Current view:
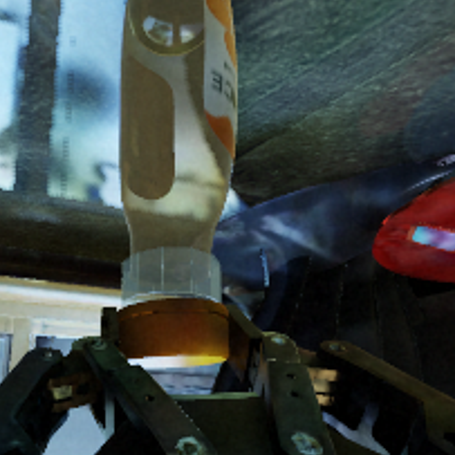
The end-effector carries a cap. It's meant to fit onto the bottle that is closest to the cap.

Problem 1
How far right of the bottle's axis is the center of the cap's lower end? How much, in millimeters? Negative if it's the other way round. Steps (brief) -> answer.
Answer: Leading end at (169, 314), bottle at (169, 307)
Gap along the axis ≈ 3.6 mm
Pushed straight on, it lands at (169, 307)
Its miss has a component of 0.3 px left
Scale that way ≈ 2.08 px/mm
Offset = 0.3 / 2.08 = 0.1 mm
Answer: -0.1

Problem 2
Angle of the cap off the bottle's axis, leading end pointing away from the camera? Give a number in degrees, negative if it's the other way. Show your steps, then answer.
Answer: If it were straight, the cap would be seen about 75° from end-on
It's seen about 75° from end-on
Its back end leans 75 - 75 = 0°
Answer: 0
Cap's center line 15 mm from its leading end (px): (170, 344)
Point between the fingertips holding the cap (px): (165, 320)
